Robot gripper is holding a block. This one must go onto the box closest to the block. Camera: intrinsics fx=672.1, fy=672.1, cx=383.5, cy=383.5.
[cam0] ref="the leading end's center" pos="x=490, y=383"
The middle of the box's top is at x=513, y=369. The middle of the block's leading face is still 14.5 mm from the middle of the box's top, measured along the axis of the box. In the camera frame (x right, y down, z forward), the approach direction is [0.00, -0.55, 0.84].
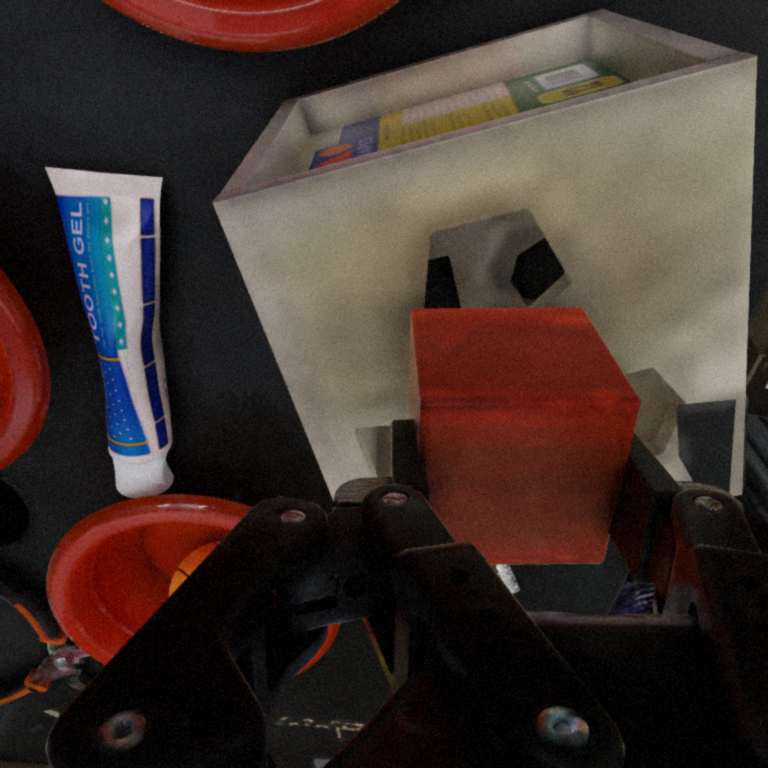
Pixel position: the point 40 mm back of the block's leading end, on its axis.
x=515, y=473
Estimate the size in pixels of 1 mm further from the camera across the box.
2.8
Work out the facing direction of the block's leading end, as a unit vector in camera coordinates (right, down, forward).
[-0.01, -0.52, 0.85]
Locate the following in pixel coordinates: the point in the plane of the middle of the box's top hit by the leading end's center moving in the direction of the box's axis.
x=484, y=357
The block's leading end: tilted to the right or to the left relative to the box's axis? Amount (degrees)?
left, 1°
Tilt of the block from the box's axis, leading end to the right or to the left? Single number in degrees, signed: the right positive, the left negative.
-1
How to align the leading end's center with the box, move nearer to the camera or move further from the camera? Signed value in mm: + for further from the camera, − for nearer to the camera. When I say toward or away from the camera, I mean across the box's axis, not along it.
+7
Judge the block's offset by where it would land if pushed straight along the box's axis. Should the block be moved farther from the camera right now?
Yes
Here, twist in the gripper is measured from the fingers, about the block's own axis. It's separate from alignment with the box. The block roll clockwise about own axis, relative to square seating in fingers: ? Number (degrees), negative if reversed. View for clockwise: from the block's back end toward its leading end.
-2
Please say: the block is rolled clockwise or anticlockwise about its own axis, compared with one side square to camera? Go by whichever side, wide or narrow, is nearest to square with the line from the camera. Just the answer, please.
clockwise
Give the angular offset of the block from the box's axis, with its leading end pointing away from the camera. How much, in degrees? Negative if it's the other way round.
+1
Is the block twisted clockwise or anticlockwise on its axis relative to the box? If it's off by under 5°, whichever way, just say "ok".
clockwise
